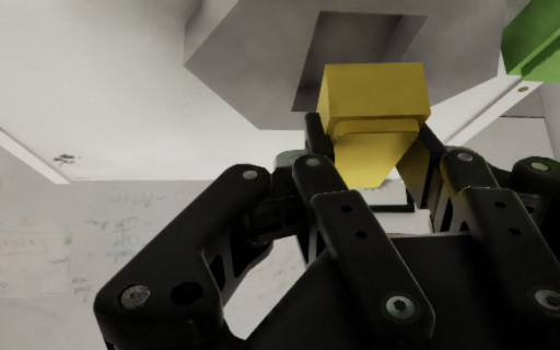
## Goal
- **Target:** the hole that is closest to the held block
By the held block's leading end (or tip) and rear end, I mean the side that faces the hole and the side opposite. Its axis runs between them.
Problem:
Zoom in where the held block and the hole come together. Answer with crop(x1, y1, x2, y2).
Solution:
crop(200, 0, 470, 270)
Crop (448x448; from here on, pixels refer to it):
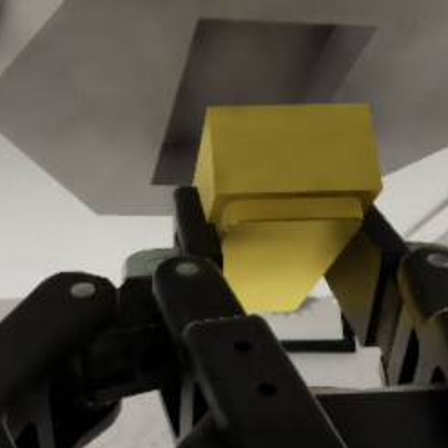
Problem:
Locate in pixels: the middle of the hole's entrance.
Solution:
[243, 120]
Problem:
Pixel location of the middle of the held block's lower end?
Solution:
[258, 182]
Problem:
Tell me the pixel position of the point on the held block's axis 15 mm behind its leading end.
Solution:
[264, 239]
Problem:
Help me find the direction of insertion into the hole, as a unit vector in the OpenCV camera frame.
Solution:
[-0.03, -0.95, 0.32]
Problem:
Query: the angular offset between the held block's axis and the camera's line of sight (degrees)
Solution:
62
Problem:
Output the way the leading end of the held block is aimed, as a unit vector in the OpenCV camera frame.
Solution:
[-0.03, -0.94, 0.33]
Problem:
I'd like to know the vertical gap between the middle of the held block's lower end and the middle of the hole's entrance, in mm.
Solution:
14.3
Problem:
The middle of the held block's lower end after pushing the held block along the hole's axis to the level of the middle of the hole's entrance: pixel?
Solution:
[253, 131]
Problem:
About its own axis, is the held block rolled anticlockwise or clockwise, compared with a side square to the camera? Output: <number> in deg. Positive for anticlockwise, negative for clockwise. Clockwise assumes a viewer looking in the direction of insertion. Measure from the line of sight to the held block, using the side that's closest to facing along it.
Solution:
-13
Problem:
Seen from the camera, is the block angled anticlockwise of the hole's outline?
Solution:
Yes
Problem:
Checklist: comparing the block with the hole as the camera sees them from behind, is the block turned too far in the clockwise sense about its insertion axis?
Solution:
No
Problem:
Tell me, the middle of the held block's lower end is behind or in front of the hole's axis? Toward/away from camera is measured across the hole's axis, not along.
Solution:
Behind
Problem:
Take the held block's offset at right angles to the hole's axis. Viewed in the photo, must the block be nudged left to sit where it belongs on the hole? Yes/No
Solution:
Yes
